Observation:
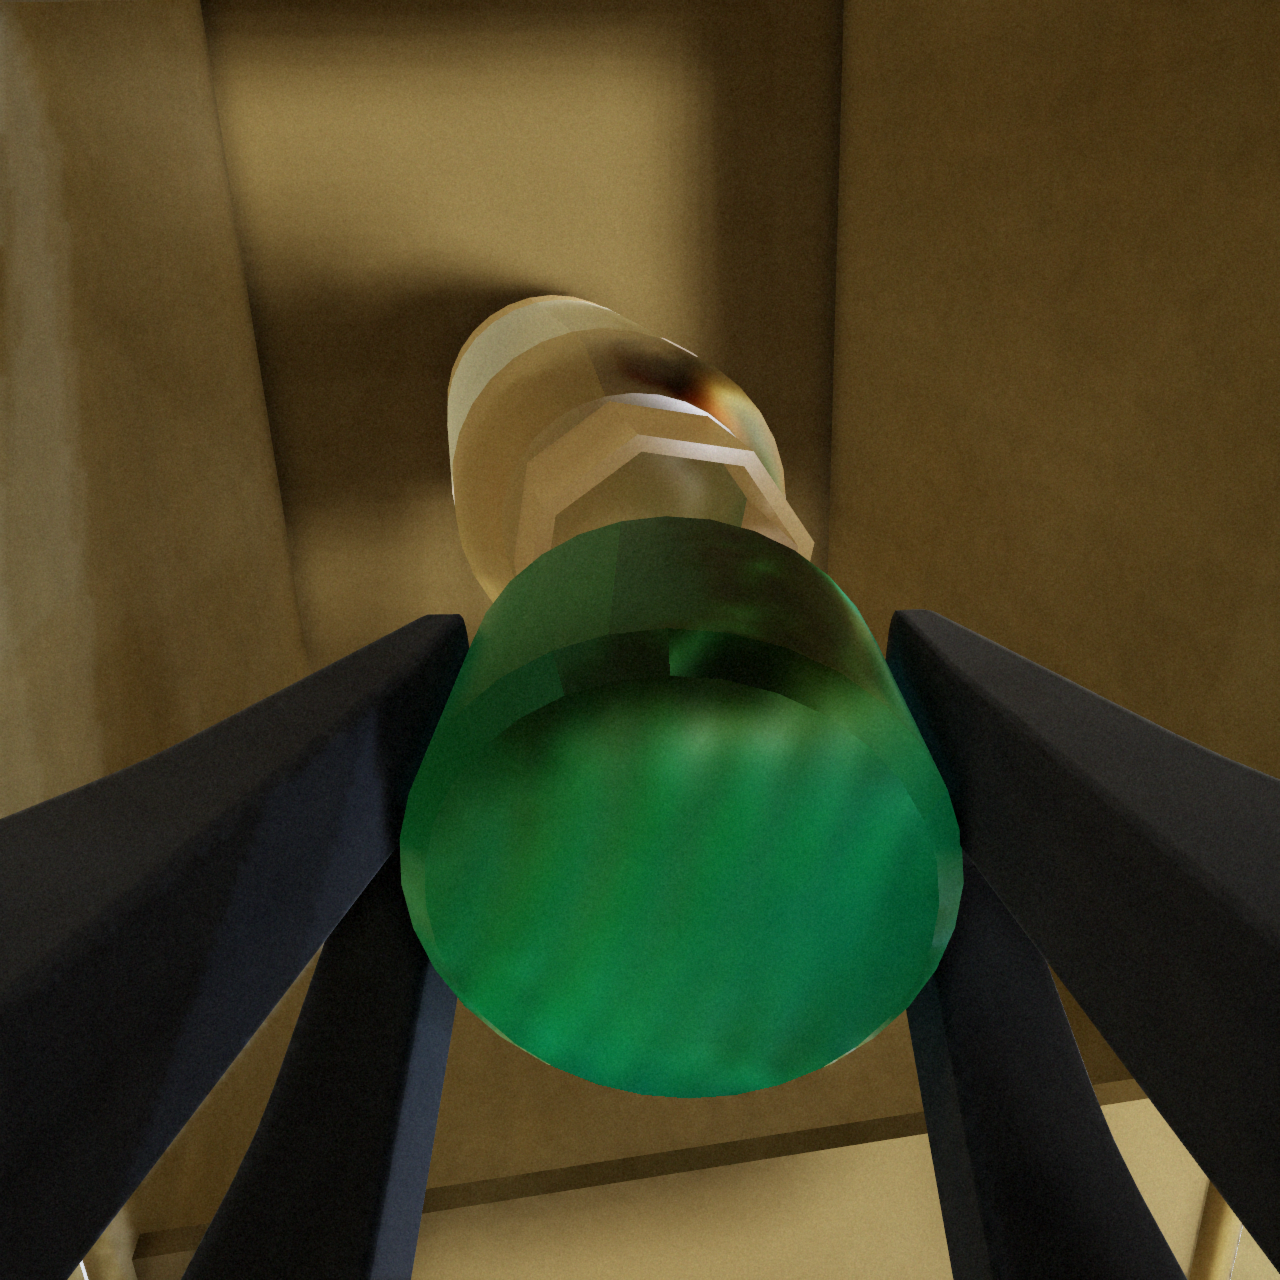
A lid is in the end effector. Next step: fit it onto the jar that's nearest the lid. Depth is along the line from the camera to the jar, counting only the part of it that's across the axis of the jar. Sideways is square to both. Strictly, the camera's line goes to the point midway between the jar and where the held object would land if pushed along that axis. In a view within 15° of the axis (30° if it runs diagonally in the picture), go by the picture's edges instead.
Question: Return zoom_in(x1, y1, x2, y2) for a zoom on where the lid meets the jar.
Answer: zoom_in(270, 190, 990, 910)
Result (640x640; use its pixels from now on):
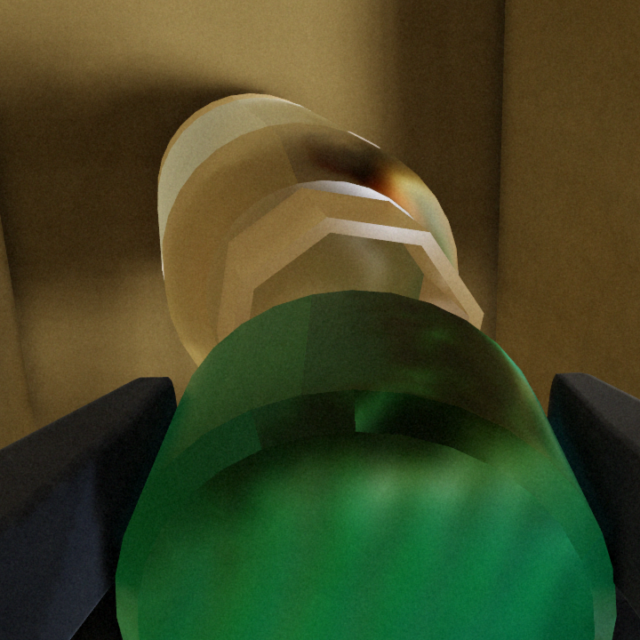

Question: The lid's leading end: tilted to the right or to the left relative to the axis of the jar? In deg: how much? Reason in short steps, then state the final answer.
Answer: Leading end at (359, 470)
20 mm back along its center line: (358, 607)
If it were straight, that would be at (416, 602)
The difference has a component of 54.4 px to the left
At about 15.44 px/mm, that's 54.4 / 15.44 = 3.5 mm
Its back end leans asin(3.5 / 20) = 10° that way, so its leading end points to the right
Answer: right, 10°

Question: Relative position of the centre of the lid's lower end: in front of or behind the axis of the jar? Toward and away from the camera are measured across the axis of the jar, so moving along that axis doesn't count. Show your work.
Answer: Leading end at (359, 470), jar at (356, 347)
Gap along the axis ≈ 19.0 mm
Pushed straight on, it lands at (325, 390)
Its miss has a component of 23.7 px away from the viewer
Scale that way ≈ 9.19 px/mm
Offset = 23.7 / 9.19 = 2.6 mm
Answer: behind

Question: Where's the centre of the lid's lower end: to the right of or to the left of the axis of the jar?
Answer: left
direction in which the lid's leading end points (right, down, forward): [0.04, -0.38, 0.93]
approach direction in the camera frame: [-0.16, -0.36, 0.92]
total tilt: 11°
